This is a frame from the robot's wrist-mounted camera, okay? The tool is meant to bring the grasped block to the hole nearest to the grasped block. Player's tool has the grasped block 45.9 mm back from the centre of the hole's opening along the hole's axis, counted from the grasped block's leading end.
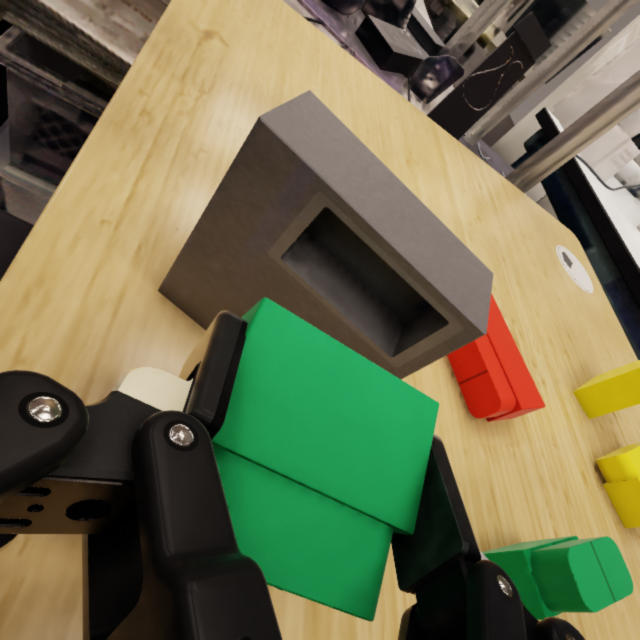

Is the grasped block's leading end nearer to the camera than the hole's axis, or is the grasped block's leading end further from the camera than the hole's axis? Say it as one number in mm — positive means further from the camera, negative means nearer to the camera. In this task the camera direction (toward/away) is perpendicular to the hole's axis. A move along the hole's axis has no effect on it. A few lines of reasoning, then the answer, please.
Leading end at x=331, y=366, hole at x=361, y=289
Gap along the axis ≈ 45.9 mm
Pushed straight in, it lands at x=371, y=286
Its miss has a component of 7.3 px nearer to the camera
Scale that way ≈ 2.04 px/mm
Offset = 7.3 / 2.04 = 3.6 mm
Final answer: -3.6

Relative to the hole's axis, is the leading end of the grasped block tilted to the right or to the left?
Left

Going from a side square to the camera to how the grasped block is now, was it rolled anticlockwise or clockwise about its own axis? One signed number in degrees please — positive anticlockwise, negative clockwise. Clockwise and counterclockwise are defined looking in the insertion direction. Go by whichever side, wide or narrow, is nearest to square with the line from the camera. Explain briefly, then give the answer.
Across its leading end, its midline runs from x=243, y=314 to x=407, y=410
Square to the camera, that would run from x=237, y=332 to x=428, y=400
So it's rolled about 25° clockwise
Final answer: -25

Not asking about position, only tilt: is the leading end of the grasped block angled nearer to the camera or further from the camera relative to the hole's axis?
Nearer

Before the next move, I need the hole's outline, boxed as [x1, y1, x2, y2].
[279, 205, 450, 358]

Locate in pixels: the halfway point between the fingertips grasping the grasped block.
x=321, y=393

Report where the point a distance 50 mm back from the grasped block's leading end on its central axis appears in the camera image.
x=270, y=538

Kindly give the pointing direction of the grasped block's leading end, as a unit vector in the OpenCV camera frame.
[0.32, -0.81, 0.49]

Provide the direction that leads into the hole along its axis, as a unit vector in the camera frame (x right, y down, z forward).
[0.36, -0.60, 0.72]

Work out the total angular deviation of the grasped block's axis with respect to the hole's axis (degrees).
18°

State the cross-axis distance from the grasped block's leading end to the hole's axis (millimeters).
4.5 mm
